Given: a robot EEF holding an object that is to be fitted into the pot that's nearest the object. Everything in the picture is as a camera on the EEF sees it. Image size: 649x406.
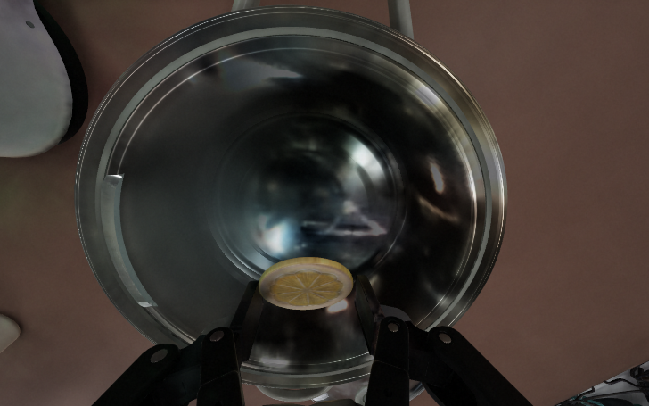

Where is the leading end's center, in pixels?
(306, 283)
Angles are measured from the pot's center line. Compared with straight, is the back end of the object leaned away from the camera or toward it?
Away from the camera
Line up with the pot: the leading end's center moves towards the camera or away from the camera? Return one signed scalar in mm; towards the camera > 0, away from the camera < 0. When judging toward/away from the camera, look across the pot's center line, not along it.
+12.5
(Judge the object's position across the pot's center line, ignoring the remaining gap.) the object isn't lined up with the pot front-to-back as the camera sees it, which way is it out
back, away from the camera
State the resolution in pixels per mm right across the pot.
1.5
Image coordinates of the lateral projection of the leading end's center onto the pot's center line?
(305, 267)
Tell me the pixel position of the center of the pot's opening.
(306, 257)
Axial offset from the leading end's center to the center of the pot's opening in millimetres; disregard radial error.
10.6 mm
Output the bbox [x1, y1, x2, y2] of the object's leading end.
[259, 255, 352, 304]
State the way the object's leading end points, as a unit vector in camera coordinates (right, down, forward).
[-0.06, -0.67, 0.74]
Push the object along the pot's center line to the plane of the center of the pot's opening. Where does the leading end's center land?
(307, 272)
